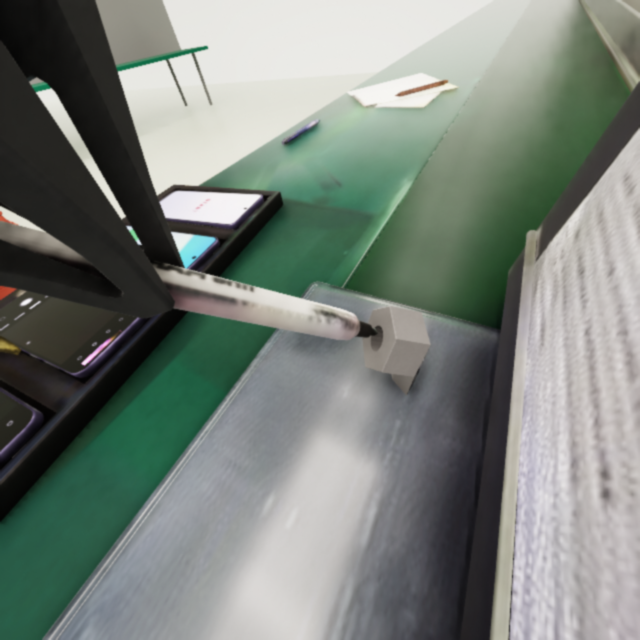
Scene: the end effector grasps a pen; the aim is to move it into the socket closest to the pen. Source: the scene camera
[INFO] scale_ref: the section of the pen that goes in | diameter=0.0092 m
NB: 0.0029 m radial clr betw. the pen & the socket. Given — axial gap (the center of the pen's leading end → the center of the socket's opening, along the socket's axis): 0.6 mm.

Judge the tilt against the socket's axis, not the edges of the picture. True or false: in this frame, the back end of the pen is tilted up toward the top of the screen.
True

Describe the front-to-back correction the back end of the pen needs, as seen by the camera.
Leaning away from the camera

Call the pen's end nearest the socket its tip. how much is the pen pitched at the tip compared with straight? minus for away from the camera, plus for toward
-13°

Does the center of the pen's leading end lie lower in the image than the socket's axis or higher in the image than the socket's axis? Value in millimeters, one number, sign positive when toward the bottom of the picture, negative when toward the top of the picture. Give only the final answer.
-3.1
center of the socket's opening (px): [376, 338]
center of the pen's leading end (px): [376, 332]
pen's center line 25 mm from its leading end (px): [340, 324]
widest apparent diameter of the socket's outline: 26 px
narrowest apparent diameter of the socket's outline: 12 px
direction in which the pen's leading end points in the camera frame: [0.88, 0.20, 0.44]
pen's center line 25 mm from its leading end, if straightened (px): [335, 325]
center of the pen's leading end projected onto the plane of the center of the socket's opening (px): [377, 333]
